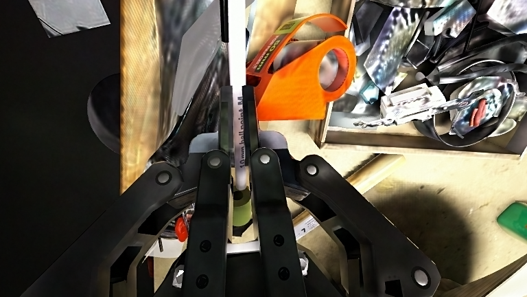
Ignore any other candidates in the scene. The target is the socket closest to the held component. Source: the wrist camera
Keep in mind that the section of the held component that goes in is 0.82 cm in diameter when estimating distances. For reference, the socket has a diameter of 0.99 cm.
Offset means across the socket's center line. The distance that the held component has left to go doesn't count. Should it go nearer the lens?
No
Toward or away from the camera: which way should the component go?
Away from the camera
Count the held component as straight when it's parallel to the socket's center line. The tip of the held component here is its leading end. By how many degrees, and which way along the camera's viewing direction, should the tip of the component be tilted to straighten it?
2° toward the camera
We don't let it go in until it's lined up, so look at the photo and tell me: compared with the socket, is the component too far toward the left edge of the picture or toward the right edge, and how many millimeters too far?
Toward the right edge, 3.5 mm
